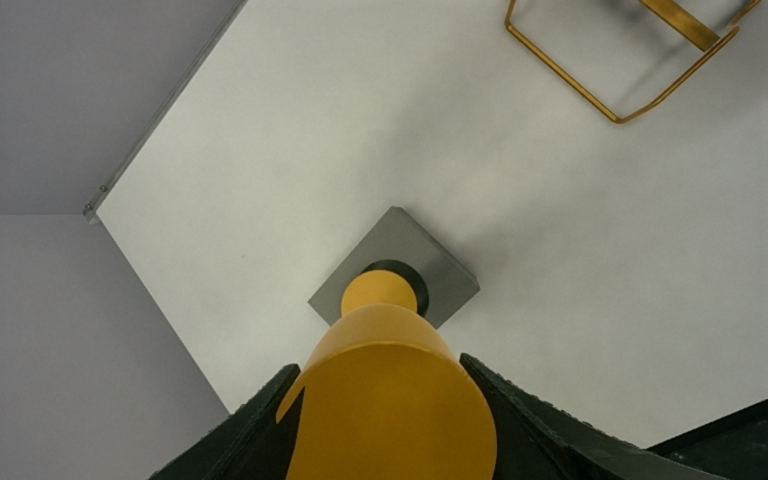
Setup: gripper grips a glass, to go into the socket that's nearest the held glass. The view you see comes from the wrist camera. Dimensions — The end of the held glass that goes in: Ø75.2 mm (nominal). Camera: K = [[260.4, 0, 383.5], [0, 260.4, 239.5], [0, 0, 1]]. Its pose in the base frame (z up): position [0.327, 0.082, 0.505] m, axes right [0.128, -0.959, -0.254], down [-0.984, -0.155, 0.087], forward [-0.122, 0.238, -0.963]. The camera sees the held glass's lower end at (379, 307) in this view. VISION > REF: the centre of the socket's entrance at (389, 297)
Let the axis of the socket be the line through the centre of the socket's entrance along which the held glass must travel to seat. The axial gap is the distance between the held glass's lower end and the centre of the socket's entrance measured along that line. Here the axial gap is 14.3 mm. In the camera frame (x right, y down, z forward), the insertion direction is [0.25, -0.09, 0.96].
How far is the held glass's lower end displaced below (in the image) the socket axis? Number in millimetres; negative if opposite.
6.2
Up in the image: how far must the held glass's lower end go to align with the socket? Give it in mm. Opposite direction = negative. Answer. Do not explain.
6.2
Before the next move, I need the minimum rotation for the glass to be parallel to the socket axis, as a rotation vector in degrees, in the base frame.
[-16, -4, 0]
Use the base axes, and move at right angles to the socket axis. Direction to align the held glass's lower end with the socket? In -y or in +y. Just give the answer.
-y
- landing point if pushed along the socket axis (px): (382, 302)
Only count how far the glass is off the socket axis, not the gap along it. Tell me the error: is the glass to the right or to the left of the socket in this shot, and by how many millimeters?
To the left, 7.6 millimeters
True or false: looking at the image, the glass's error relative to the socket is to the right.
False
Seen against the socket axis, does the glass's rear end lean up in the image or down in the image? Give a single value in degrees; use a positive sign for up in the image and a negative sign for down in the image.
2
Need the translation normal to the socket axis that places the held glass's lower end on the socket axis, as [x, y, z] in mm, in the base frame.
[7.2, -6.7, 0.0]
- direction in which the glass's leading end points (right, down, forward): [-0.03, -0.06, 1.00]
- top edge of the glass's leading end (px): (379, 269)
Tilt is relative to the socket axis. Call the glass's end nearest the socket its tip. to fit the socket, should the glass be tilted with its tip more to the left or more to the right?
right
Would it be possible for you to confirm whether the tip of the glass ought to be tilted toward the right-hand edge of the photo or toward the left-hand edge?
It ought to be tilted toward the right-hand edge.
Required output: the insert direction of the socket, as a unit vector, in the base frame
[0.00, 0.00, -1.00]
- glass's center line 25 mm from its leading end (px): (379, 316)
